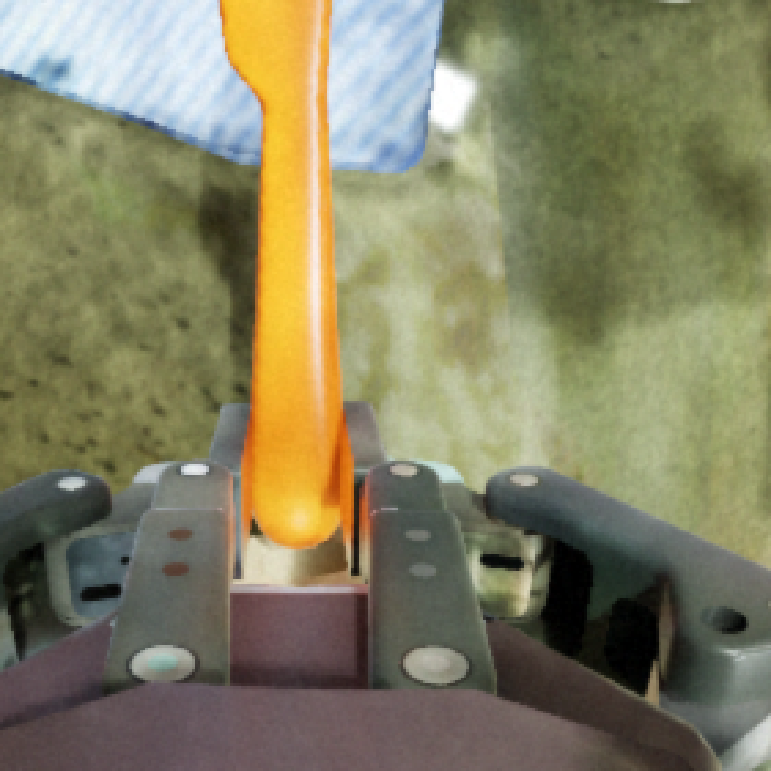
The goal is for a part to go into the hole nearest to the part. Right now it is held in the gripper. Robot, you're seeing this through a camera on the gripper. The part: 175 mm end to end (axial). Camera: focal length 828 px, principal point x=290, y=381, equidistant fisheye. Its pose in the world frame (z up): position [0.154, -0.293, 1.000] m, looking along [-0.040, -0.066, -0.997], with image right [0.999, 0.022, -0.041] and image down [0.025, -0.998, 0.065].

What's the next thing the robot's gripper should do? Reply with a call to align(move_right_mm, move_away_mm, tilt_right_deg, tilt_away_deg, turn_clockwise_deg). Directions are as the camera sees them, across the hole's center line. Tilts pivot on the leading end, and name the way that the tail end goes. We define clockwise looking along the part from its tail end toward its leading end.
align(1.4, -3.2, -5, 2, 0)

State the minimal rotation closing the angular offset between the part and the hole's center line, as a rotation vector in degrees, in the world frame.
[-2, -2, 5]

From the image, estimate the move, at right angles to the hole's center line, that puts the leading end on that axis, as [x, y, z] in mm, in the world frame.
[1.7, -0.7, 3.0]
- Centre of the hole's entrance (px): x=307, y=560
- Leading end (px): x=299, y=546
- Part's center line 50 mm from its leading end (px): x=291, y=334
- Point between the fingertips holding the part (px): x=297, y=449
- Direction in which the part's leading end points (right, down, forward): [0.03, 0.92, 0.40]
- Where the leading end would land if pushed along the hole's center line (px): x=300, y=553
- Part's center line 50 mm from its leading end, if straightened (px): x=269, y=333
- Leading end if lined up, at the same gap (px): x=306, y=553
